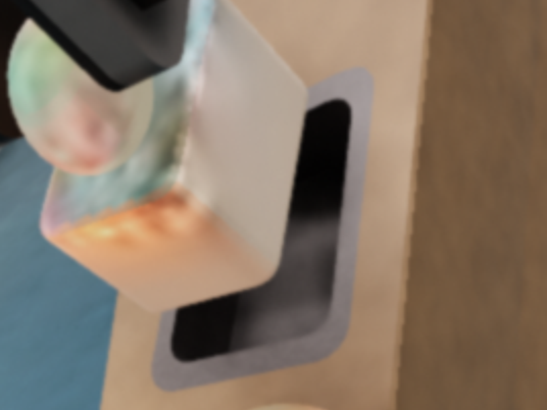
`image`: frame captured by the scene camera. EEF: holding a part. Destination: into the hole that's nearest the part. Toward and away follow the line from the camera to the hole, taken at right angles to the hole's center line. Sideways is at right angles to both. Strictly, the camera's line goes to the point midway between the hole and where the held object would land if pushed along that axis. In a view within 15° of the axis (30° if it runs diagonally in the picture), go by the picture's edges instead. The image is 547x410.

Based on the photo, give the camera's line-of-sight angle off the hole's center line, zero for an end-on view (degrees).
47 degrees
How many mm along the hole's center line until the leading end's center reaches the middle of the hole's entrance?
4 mm
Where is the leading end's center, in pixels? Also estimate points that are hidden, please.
[228, 204]
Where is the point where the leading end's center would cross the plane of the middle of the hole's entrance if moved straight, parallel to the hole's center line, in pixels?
[245, 217]
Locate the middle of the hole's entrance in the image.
[258, 233]
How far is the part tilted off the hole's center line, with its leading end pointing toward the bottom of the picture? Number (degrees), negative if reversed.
3
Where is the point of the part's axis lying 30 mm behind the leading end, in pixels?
[55, 49]
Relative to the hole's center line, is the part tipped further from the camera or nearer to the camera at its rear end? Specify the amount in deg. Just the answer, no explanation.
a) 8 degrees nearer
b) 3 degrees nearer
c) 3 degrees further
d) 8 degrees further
c
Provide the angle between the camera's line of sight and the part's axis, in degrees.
52 degrees
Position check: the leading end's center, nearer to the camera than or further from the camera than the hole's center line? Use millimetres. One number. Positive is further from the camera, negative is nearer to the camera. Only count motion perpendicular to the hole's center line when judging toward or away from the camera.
4
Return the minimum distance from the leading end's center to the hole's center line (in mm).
4 mm
